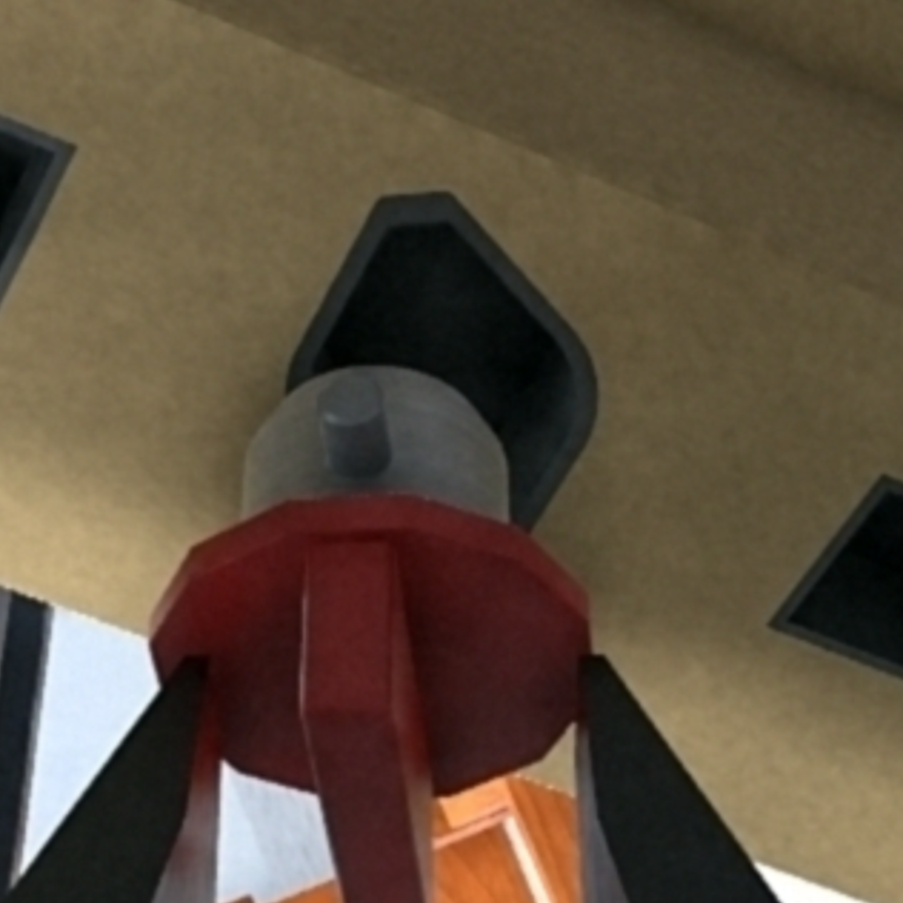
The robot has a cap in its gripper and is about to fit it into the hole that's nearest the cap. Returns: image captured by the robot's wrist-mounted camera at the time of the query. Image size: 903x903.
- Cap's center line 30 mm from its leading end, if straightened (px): [378, 774]

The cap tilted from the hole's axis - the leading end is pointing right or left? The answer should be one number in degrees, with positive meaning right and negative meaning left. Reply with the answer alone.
1

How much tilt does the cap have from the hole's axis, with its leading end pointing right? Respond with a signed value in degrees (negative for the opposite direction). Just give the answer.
1
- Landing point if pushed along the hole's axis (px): [375, 380]
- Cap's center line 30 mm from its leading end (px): [370, 833]

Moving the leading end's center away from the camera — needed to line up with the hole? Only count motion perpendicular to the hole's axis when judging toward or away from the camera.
Yes

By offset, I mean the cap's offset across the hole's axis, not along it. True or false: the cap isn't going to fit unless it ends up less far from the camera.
False
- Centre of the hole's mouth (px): [441, 399]
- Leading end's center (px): [376, 438]
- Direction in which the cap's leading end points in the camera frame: [0.05, -0.66, 0.75]

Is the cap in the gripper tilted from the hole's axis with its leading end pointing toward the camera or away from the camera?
Toward

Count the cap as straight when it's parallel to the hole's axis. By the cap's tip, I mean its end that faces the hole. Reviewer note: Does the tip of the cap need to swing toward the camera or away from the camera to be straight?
The tip needs to swing 10° away from the camera.
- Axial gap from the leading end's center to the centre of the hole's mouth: 6 mm
